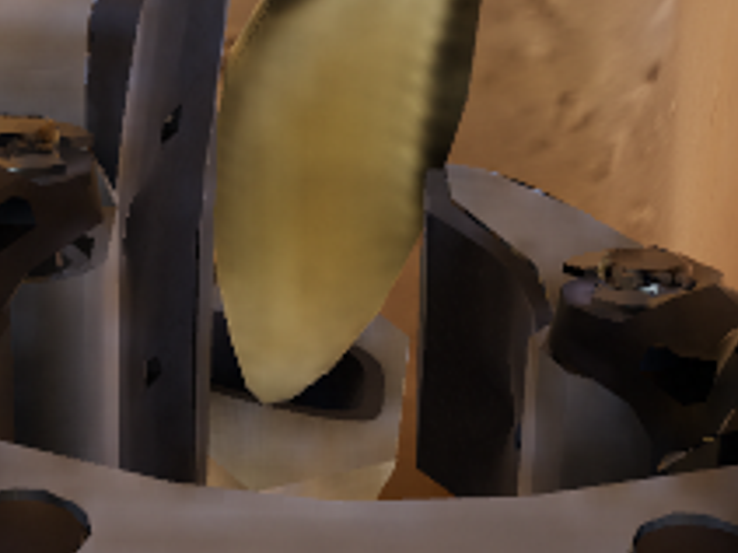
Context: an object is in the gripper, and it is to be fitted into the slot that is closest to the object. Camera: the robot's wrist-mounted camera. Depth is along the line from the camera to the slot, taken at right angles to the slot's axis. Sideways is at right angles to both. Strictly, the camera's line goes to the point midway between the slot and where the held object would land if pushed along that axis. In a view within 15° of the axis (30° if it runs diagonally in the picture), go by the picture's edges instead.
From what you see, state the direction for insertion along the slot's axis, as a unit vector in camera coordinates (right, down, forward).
[-0.20, 0.62, 0.76]
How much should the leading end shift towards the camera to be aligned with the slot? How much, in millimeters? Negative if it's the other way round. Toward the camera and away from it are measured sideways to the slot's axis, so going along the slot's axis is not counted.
-5
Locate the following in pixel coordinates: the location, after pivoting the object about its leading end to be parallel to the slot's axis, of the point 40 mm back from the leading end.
(390, 112)
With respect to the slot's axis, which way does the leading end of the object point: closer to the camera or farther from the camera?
Closer
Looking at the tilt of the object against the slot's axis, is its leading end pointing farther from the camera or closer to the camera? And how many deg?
Closer, 5°
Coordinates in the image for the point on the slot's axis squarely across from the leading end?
(279, 354)
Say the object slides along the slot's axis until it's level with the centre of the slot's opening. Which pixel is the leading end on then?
(264, 408)
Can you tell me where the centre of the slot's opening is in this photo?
(275, 363)
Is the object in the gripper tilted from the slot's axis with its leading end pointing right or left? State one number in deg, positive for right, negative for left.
5
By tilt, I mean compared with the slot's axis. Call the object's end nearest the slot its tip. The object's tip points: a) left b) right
b
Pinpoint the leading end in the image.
(268, 399)
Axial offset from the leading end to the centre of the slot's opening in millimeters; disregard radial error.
2 mm
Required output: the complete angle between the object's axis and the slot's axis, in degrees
7°
